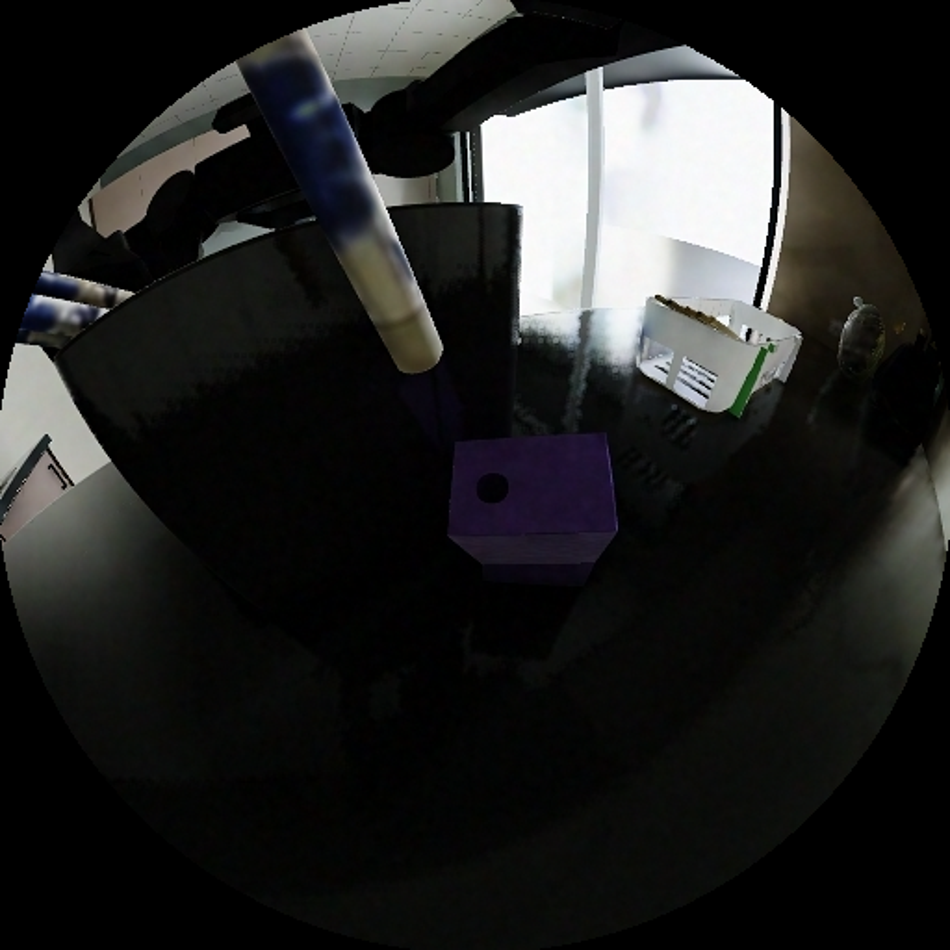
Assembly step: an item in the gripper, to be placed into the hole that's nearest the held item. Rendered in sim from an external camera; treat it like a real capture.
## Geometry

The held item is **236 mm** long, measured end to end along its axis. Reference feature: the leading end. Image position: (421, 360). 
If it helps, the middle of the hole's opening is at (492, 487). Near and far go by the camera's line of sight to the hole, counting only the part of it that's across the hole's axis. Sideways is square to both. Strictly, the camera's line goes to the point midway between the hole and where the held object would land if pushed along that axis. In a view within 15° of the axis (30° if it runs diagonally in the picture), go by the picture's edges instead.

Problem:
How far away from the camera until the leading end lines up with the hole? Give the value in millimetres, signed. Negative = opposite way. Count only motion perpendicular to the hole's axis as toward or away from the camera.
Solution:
-5.5

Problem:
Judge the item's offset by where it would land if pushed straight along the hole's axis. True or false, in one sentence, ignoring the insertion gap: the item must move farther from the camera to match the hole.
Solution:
False, it must not move farther from the camera.

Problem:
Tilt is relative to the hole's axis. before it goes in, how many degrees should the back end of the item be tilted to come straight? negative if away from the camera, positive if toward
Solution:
+5°
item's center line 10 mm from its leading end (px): (396, 307)
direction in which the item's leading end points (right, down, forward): [0.24, 0.49, 0.84]
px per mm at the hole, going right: 4.1
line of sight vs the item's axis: 55°
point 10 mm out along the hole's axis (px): (484, 470)
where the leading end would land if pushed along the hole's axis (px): (477, 472)
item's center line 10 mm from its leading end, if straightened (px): (396, 310)
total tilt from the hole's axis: 5°
